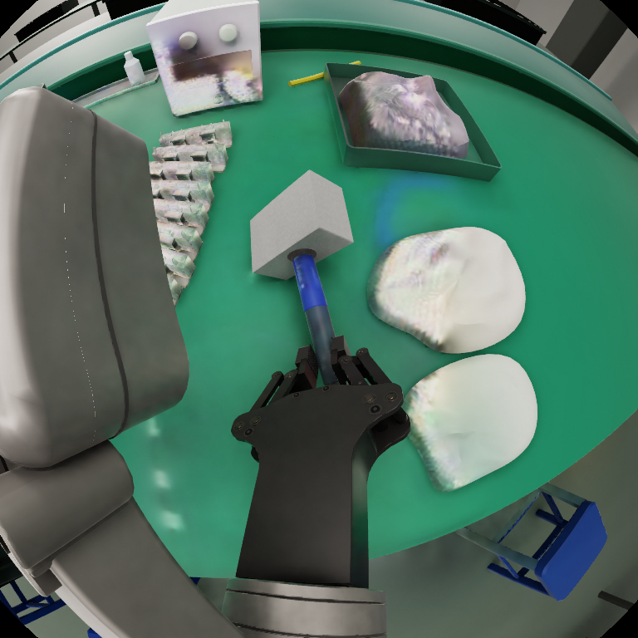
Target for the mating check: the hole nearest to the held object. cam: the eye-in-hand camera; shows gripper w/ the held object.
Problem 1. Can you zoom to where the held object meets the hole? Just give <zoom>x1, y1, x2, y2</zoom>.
<zoom>220, 230, 340, 350</zoom>
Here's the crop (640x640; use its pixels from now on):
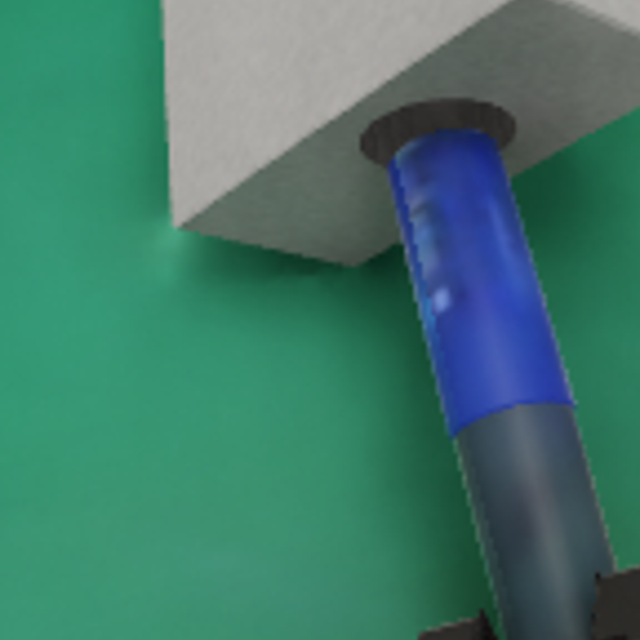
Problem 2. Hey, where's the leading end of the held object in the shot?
(441, 154)
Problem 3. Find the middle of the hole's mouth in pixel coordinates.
(438, 137)
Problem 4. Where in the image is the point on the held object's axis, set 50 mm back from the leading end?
(527, 479)
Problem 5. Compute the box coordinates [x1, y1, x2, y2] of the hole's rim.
[360, 98, 516, 172]
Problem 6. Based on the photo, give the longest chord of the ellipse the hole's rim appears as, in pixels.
157 px
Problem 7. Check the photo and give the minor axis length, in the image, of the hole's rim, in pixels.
71 px
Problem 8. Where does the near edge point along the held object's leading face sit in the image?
(437, 126)
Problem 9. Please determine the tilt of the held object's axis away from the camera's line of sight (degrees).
62 degrees
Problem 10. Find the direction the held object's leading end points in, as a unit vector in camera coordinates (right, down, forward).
[-0.25, -0.93, 0.27]
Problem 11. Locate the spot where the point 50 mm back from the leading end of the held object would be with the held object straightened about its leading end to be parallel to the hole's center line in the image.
(484, 489)
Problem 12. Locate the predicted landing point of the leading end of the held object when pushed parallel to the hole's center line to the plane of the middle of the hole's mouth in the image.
(440, 146)
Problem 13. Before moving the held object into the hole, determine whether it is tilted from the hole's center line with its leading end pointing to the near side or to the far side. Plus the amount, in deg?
Far side, 1 degree
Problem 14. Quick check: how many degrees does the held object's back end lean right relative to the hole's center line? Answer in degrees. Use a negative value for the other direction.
7
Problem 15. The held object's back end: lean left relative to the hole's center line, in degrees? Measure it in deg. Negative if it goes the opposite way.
-7
